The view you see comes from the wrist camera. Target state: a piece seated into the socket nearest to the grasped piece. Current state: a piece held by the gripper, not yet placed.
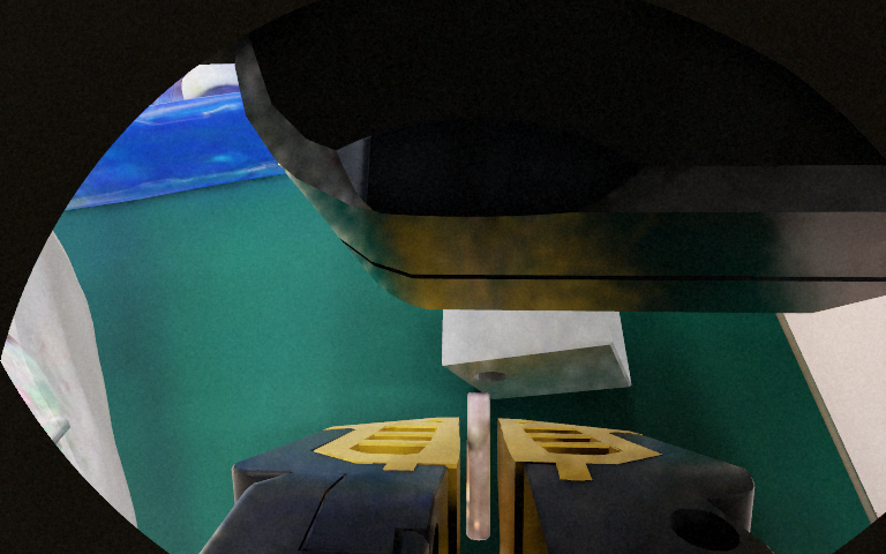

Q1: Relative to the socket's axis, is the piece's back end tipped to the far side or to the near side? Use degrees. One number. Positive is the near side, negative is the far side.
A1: -15

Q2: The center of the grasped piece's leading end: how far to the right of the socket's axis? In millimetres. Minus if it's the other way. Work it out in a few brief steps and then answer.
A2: Leading end at (478, 392), socket at (491, 376)
Gap along the axis ≈ 3.4 mm
Pushed straight in, it lands at (478, 379)
Its miss has a component of 12.9 px left
Scale that way ≈ 3.97 px/mm
Offset = 12.9 / 3.97 = 3.2 mm
Answer: -3.2

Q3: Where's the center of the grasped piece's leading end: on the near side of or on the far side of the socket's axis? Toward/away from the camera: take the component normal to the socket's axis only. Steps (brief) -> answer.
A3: Leading end at (478, 392), socket at (491, 376)
Gap along the axis ≈ 3.4 mm
Pushed straight in, it lands at (478, 379)
Its miss has a component of 2.8 px to the far side
Scale that way ≈ 1.14 px/mm
Offset = 2.8 / 1.14 = 2.5 mm
Answer: Far side

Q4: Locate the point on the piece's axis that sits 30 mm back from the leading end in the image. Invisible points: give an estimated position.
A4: (478, 523)

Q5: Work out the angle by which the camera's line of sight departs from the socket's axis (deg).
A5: 73°

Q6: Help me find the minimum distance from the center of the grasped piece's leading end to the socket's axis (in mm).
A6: 4.1 mm
